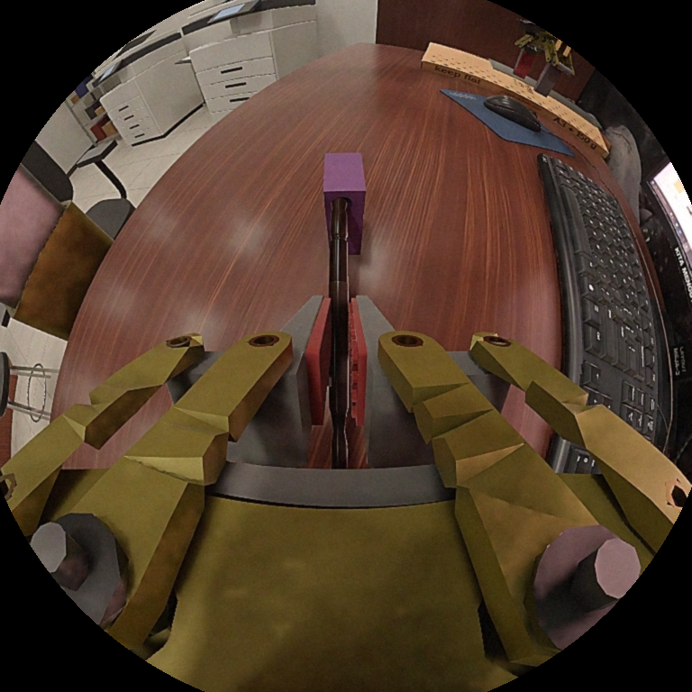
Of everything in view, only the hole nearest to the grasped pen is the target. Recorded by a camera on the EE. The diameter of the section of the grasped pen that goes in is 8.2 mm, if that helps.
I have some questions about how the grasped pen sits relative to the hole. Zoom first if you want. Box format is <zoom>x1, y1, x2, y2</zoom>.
<zoom>270, 170, 370, 270</zoom>
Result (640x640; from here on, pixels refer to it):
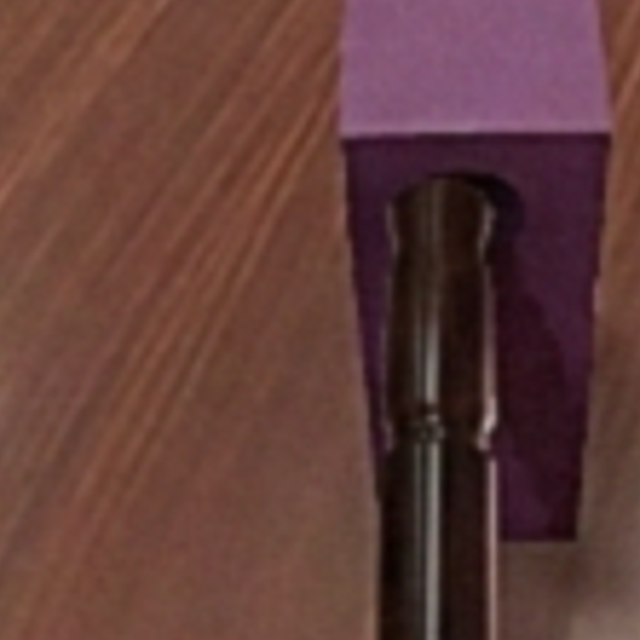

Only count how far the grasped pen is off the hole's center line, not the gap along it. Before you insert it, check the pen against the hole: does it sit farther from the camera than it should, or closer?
Closer

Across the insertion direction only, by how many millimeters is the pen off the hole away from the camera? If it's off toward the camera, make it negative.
-3.1 mm

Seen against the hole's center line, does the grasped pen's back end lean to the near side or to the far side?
far side

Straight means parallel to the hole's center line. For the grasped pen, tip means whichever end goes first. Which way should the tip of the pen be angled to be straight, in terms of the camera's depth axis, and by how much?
Away from the camera, 13°

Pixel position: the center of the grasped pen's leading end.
(439, 201)

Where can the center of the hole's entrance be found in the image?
(463, 214)

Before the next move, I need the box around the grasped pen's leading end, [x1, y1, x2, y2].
[387, 173, 491, 227]

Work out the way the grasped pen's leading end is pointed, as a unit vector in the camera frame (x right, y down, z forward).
[0.00, -1.00, 0.02]

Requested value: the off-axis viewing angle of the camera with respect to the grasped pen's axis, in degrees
57

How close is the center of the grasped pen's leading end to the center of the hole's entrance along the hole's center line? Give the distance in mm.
1.6 mm

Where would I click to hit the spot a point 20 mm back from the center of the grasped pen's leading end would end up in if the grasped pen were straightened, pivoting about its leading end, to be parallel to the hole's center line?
(441, 386)

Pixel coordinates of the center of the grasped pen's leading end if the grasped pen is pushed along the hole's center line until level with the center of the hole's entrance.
(439, 188)
